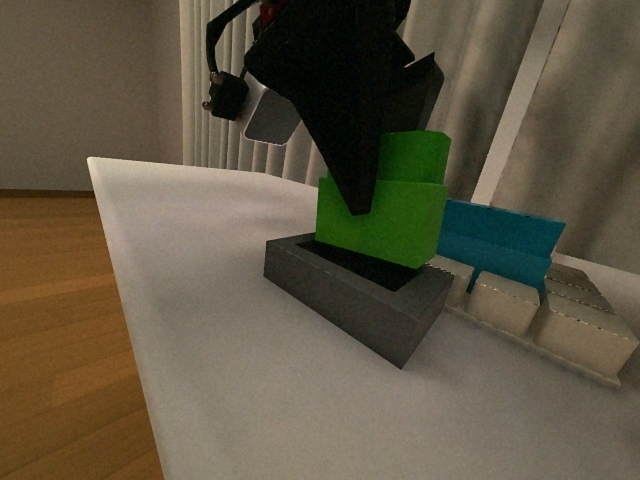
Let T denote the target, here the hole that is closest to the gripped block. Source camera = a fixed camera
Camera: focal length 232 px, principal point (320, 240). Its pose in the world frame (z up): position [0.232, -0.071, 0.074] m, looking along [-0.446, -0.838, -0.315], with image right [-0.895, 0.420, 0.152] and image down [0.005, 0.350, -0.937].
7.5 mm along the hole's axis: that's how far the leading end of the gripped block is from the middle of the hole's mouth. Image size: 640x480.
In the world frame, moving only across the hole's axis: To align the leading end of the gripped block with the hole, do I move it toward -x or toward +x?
+x

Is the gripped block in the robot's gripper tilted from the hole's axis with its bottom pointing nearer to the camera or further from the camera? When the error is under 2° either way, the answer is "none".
nearer

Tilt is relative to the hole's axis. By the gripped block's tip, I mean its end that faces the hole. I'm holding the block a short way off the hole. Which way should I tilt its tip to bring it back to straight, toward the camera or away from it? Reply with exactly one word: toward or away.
away

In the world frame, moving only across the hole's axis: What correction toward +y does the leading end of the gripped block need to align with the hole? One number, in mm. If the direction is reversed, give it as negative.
-3

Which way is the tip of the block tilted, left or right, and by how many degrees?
Right, 5.7 degrees

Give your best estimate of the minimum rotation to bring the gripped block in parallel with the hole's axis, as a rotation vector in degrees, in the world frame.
[-6, -2, 0]

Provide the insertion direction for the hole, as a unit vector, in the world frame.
[0.00, 0.00, -1.00]

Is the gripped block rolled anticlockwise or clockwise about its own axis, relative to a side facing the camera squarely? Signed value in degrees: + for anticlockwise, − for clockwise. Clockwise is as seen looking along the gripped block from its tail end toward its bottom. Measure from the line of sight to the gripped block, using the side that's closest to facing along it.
-27.1

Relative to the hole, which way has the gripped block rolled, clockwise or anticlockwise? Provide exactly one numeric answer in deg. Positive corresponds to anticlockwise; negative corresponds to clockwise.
-0.5

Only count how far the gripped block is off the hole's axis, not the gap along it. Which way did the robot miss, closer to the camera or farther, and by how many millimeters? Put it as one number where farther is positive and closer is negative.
+3 mm

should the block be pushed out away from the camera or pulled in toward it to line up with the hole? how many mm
pulled in toward the camera, 3 mm

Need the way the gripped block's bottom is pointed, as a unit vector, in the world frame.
[-0.04, 0.11, -0.99]

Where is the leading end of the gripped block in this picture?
(371, 247)

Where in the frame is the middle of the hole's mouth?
(353, 258)

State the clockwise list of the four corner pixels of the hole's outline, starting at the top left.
(294, 244), (328, 236), (419, 273), (394, 292)

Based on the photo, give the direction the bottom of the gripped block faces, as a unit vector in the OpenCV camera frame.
[-0.07, 0.97, 0.24]

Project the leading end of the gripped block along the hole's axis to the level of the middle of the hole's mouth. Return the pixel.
(368, 259)

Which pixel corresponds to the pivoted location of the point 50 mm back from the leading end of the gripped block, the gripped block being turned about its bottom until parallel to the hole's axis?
(392, 156)

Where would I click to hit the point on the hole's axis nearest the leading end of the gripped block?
(356, 246)
